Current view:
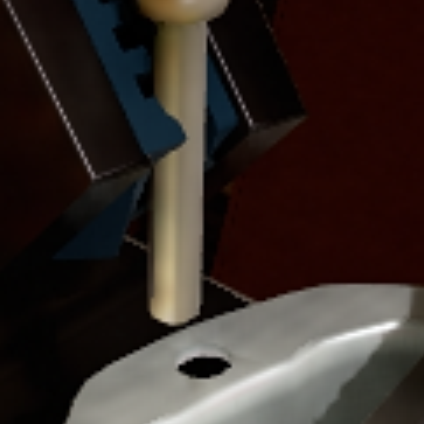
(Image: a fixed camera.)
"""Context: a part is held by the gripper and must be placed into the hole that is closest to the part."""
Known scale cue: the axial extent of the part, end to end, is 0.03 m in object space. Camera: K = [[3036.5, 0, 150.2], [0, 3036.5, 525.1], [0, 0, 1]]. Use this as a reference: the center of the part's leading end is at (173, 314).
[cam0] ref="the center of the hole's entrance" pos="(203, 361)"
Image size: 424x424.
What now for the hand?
Tilt the part's top 4 deg to the left and 3 deg toward the viewer, pivoting on its bottom. Shift the part 2 mm to the right and 3 mm toward the viewer. Then push it straight in.

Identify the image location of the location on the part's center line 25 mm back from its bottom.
(178, 32)

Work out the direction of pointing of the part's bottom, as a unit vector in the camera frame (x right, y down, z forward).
[-0.01, 0.81, 0.59]

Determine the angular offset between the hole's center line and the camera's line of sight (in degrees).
54 deg

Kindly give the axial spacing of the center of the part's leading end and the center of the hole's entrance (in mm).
3 mm

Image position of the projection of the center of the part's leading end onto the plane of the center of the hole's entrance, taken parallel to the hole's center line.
(175, 344)

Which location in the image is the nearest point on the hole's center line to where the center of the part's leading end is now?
(201, 331)

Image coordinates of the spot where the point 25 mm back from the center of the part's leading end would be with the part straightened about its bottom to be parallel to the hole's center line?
(153, 42)
